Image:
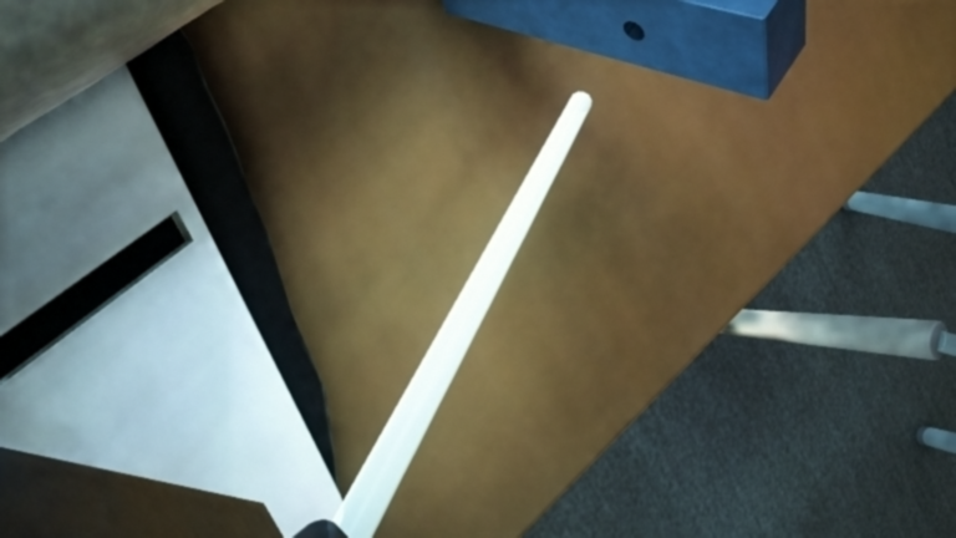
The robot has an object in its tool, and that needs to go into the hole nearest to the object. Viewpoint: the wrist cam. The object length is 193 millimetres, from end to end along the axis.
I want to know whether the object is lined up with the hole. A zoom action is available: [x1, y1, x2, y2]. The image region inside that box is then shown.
[480, 10, 690, 220]
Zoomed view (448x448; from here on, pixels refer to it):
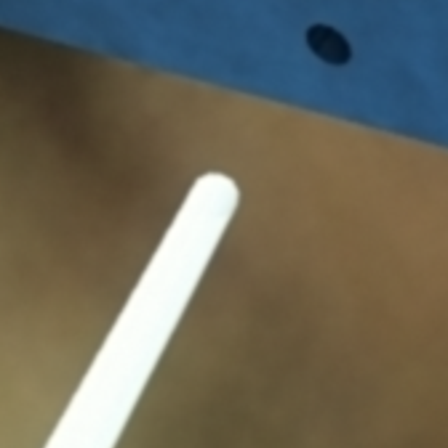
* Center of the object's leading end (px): [215, 196]
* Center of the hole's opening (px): [328, 44]
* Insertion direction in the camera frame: [0.56, -0.74, 0.36]
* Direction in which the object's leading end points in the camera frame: [0.28, -0.51, 0.81]
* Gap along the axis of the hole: 28.2 mm
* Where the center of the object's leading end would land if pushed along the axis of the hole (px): [329, 47]
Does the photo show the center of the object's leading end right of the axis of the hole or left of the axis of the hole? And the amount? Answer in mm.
Right, 0.4 mm
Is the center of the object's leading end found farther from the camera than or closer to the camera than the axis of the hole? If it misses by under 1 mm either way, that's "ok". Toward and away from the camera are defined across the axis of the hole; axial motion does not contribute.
ok
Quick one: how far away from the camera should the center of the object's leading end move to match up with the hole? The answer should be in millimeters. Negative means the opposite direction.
-0.3
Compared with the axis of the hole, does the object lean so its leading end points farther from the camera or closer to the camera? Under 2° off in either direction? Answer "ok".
Farther
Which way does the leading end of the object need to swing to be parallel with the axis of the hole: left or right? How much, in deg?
Right, 4°
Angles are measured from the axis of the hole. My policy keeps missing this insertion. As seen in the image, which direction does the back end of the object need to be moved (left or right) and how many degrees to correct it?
Left, 4 degrees
